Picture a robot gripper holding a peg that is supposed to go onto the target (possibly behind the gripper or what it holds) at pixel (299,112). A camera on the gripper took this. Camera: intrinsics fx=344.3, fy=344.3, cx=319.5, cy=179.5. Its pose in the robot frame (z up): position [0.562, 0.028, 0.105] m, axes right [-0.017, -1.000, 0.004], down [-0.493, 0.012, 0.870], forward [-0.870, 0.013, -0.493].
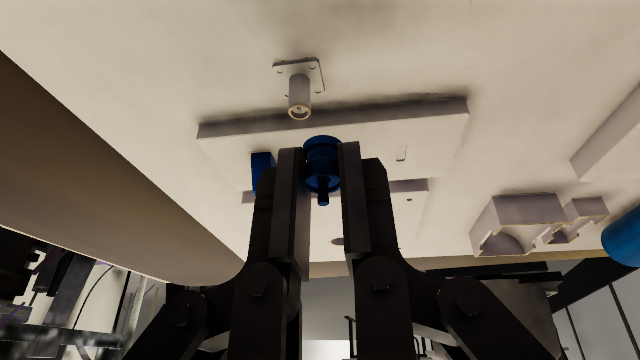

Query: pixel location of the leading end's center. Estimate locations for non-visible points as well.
x=323, y=146
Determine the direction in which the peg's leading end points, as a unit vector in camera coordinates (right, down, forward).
[0.00, -0.87, 0.50]
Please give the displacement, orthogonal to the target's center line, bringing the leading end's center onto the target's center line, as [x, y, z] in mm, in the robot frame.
[1.7, 8.4, 0.0]
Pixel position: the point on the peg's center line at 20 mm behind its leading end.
x=323, y=198
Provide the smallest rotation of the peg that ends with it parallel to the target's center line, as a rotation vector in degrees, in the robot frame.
[0, -1, 0]
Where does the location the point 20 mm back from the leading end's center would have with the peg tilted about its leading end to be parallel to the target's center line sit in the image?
x=323, y=198
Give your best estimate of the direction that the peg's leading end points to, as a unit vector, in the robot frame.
[-0.01, 0.00, -1.00]
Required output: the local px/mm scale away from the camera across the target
1.9
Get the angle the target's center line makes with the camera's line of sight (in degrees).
50°
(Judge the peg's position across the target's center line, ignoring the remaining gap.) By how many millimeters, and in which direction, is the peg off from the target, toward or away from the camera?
1.3 mm away from the camera
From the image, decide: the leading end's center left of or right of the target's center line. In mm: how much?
right, 8.5 mm
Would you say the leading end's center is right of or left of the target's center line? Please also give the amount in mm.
right, 8.5 mm
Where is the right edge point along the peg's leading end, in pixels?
x=343, y=146
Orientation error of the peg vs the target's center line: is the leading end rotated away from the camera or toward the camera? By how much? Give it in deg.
away, 1°
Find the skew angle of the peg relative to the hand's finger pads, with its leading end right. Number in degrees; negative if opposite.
1
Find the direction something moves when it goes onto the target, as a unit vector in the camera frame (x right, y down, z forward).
[0.00, -0.87, 0.49]
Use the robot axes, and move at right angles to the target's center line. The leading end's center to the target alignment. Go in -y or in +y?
+y
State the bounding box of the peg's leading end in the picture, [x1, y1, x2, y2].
[302, 134, 343, 157]
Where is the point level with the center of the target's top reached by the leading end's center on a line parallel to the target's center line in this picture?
x=322, y=115
